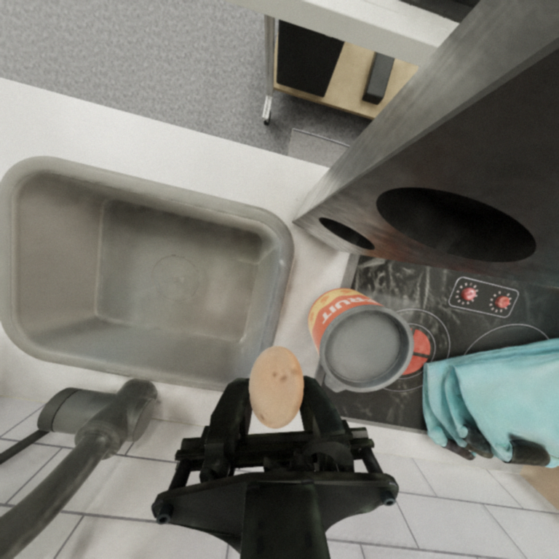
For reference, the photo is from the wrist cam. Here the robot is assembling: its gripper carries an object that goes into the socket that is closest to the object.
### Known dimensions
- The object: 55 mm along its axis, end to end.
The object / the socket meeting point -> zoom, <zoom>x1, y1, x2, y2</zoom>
<zoom>120, 160, 450, 490</zoom>
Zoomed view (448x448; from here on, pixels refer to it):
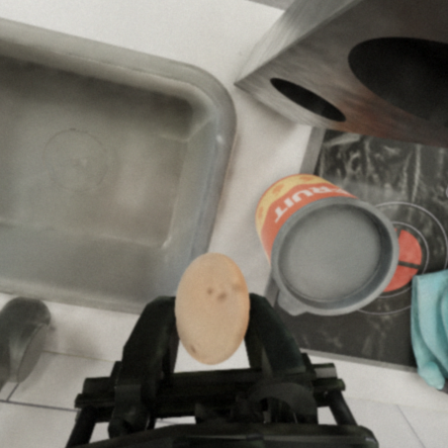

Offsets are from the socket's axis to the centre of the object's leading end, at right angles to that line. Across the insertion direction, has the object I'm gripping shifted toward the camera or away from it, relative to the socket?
It has shifted away from the camera.

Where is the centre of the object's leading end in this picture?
(214, 255)

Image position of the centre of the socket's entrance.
(306, 100)

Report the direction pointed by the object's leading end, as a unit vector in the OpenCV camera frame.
[0.04, -0.99, -0.15]

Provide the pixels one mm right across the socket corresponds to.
2.6

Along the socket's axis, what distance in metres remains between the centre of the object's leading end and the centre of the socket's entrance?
0.0810 m

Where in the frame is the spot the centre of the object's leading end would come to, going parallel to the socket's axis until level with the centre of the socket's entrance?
(305, 107)
